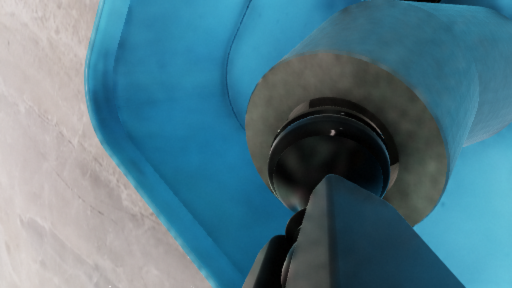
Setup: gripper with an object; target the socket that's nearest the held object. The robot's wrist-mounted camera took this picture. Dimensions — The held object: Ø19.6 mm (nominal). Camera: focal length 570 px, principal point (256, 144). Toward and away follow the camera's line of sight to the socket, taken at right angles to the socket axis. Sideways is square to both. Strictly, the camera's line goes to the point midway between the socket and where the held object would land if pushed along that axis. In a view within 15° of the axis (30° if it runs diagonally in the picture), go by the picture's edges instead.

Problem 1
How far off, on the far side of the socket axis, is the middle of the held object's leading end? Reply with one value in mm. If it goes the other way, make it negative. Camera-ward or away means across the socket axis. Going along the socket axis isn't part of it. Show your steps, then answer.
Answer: Leading end at (329, 155), socket at (338, 152)
Gap along the axis ≈ 3.5 mm
Pushed straight in, it lands at (336, 144)
Its miss has a component of 5.6 px towards the camera
Scale that way ≈ 4.62 px/mm
Offset = 5.6 / 4.62 = 1.2 mm
Answer: -1.2
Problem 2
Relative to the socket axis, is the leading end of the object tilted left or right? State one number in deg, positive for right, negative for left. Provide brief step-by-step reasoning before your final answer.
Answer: Leading end at (329, 155)
10 mm back along its center line: (326, 191)
If it were straight, that would be at (305, 187)
The difference has a component of 19.8 px right
At about 6.56 px/mm, that's 19.8 / 6.56 = 3.0 mm
Its rear end leans asin(3.0 / 10) = 17° that way, so its leading end points left
Answer: -17
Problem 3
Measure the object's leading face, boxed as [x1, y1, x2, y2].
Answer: [271, 104, 388, 200]
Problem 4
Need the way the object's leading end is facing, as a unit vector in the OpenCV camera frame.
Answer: [0.14, -0.54, 0.83]
